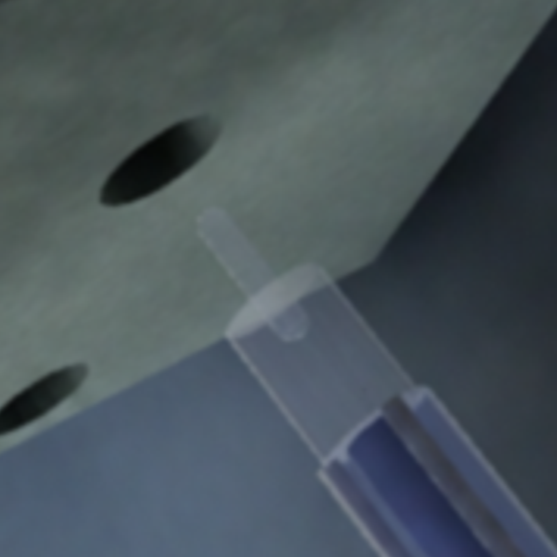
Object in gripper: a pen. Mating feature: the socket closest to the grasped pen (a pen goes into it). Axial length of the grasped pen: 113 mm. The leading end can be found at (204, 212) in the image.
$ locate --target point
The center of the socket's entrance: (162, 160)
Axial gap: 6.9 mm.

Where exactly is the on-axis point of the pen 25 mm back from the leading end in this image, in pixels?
(437, 512)
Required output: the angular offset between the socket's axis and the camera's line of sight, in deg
70.9 degrees
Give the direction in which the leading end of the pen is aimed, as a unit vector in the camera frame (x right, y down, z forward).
[-0.61, -0.71, 0.35]
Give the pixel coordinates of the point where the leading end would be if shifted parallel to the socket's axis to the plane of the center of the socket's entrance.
(149, 132)
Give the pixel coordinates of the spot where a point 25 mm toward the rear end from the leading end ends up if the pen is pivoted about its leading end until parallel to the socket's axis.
(422, 526)
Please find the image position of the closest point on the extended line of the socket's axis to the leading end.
(215, 237)
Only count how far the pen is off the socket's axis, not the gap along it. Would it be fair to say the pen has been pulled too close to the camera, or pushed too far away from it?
pulled
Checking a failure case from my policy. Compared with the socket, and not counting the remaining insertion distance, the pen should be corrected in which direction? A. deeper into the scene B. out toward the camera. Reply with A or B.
A
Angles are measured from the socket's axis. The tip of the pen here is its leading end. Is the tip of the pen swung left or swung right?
It's swung left.
